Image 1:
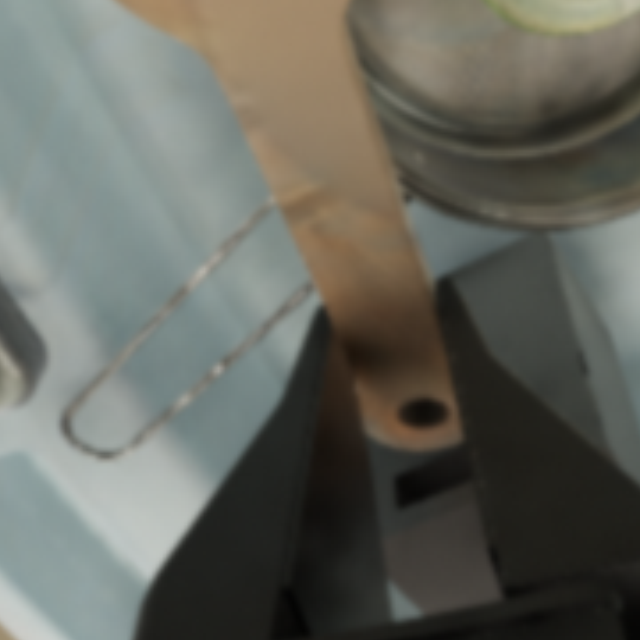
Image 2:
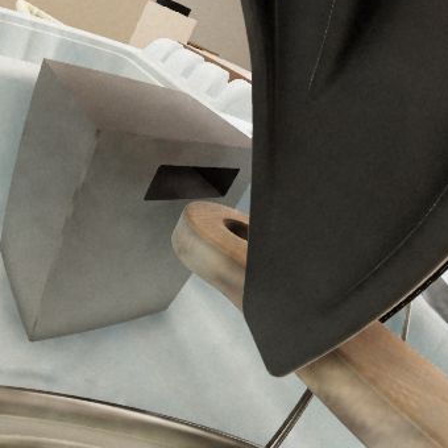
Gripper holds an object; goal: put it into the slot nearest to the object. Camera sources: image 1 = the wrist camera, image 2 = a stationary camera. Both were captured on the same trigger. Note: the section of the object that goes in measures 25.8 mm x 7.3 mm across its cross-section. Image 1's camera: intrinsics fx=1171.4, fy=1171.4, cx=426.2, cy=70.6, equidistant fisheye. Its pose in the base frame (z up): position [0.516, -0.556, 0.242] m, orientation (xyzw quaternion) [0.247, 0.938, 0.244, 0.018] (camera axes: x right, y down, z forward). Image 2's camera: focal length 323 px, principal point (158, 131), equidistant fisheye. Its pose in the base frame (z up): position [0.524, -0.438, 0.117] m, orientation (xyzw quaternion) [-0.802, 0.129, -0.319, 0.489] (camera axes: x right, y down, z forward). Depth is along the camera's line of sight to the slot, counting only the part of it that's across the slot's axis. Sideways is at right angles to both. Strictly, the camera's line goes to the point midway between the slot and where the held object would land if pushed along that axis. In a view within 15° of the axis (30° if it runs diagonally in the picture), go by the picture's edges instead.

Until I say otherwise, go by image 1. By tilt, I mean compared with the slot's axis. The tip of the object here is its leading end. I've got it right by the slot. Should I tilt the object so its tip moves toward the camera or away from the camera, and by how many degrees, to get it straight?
Tip toward the camera, 15°

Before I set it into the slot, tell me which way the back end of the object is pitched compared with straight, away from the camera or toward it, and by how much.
Toward the camera by 15°

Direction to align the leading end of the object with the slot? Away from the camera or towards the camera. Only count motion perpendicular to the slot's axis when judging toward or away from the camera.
towards

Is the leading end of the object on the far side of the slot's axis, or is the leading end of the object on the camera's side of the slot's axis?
far side

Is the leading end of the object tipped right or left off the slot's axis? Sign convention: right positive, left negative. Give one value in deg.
-9

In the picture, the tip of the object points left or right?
left

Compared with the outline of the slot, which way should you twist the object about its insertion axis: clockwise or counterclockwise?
Twist it counterclockwise.

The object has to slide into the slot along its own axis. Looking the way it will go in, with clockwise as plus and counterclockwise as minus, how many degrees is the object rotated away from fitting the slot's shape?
+4°
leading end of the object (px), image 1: (438, 434)
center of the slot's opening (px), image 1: (457, 467)
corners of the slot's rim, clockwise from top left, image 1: (393, 476), (518, 423), (524, 457), (396, 510)
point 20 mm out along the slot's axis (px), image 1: (407, 407)
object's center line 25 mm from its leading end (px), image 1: (408, 361)
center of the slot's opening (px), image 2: (197, 183)
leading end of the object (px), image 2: (204, 215)
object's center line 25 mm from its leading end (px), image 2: (273, 281)
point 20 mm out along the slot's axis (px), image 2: (255, 240)
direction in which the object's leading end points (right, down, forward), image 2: [-0.38, -0.29, 0.88]
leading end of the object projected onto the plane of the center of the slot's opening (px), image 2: (190, 199)
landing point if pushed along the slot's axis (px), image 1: (452, 451)
